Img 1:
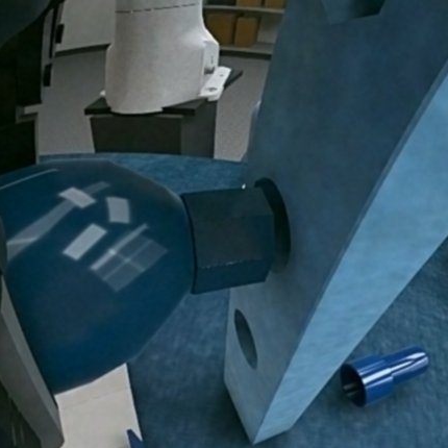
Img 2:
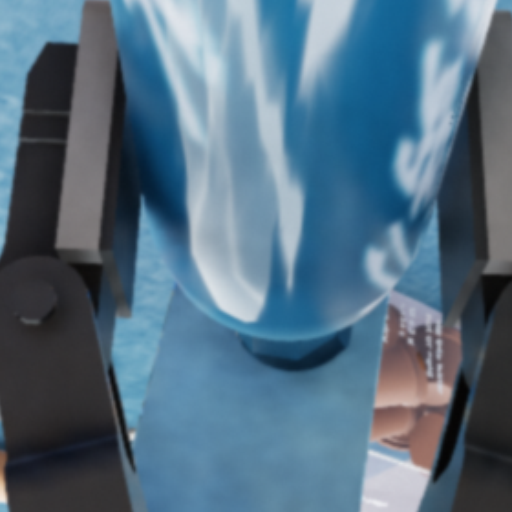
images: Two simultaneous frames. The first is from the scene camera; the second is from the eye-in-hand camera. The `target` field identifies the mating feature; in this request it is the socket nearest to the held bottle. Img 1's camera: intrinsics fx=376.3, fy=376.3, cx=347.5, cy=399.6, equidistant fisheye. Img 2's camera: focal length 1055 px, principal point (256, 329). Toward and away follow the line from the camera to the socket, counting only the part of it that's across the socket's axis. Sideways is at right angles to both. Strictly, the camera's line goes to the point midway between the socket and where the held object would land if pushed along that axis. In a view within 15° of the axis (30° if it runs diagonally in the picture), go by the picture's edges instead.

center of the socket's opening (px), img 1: (268, 226)
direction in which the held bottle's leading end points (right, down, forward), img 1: [0.81, -0.30, 0.51]
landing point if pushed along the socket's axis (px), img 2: (283, 317)
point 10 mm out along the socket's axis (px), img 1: (225, 235)
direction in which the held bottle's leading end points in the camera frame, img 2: [0.00, 0.41, 0.91]
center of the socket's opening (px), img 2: (294, 317)
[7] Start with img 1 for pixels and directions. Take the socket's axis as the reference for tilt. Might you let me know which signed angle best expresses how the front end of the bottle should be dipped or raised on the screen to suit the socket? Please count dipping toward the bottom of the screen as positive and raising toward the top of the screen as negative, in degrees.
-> -5°
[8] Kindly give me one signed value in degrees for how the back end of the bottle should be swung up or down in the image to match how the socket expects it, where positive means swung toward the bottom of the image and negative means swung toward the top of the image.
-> +5°
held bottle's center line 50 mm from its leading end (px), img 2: (294, 151)
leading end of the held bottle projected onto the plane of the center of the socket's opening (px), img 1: (272, 230)
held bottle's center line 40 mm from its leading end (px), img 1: (64, 272)
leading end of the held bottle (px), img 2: (284, 306)
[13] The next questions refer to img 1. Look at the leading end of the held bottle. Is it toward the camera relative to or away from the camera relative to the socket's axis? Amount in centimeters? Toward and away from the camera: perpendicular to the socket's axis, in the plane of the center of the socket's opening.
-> toward, 0.2 cm
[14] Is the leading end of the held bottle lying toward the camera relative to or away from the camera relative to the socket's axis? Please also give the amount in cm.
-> toward, 0.2 cm
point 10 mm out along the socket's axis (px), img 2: (296, 287)
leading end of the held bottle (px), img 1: (255, 234)
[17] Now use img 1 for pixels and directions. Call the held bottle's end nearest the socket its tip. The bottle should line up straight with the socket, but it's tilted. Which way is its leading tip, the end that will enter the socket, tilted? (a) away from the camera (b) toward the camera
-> a
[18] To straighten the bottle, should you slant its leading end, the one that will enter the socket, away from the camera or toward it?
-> toward
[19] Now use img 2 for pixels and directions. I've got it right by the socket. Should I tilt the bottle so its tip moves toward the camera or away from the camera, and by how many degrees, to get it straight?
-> Tip toward the camera, 7°
